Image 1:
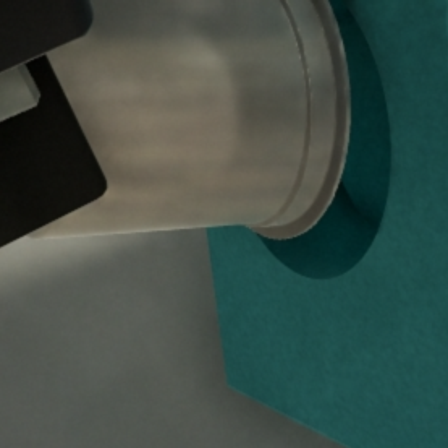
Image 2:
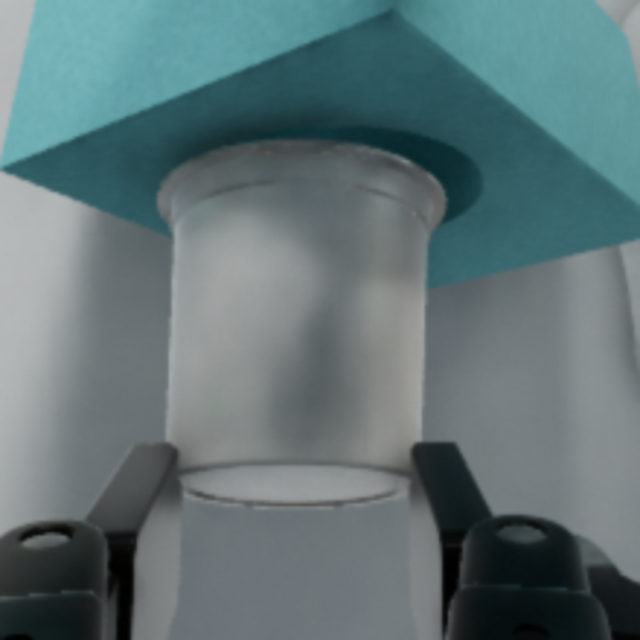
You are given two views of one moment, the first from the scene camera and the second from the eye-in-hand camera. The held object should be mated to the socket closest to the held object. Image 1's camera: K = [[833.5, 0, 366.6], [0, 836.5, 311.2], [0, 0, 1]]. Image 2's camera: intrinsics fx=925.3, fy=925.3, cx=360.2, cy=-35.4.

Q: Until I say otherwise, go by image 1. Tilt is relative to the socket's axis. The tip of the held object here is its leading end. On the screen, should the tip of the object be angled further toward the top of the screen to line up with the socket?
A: Yes
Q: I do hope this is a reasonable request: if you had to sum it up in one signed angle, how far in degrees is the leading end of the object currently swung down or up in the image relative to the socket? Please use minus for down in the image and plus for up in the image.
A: -2°
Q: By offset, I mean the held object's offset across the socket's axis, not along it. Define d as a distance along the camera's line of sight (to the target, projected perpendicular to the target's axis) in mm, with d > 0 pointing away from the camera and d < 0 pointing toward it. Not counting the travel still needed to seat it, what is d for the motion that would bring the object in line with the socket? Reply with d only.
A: -2
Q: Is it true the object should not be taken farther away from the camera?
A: Yes
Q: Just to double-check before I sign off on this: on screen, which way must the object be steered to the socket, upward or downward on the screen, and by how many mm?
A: Downward, 7 mm
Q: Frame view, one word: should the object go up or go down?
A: down
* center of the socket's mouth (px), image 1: (294, 132)
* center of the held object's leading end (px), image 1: (263, 96)
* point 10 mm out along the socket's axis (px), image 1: (246, 139)
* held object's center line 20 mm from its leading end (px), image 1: (158, 103)
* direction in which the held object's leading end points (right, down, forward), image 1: [0.78, -0.21, 0.59]
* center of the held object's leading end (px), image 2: (302, 205)
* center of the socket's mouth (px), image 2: (335, 192)
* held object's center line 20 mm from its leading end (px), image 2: (298, 321)
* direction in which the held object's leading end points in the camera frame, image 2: [-0.01, -0.78, 0.62]
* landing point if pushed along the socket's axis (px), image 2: (303, 184)
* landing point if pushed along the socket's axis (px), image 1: (283, 94)
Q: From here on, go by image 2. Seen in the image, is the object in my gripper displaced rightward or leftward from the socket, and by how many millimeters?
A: Leftward, 6 mm
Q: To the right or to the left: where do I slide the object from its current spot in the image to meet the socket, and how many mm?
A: To the right, 6 mm
